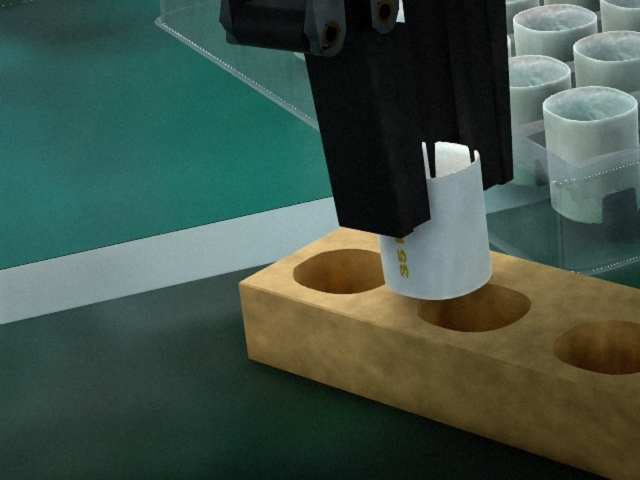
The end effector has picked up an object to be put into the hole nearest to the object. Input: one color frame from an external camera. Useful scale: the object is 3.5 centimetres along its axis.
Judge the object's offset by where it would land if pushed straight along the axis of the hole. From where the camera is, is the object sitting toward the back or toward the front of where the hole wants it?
back

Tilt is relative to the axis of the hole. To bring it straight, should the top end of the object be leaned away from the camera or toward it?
Lean it 2 degrees toward the camera.

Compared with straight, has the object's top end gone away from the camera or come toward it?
Away

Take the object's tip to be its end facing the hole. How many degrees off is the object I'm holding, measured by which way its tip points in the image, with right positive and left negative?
2°

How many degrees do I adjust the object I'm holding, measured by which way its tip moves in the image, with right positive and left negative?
-2°

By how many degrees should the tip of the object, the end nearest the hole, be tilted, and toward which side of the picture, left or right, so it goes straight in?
2° to the left

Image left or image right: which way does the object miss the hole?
Image left

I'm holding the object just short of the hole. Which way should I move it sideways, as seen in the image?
Right.

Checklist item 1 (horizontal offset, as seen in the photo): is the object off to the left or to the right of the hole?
Left
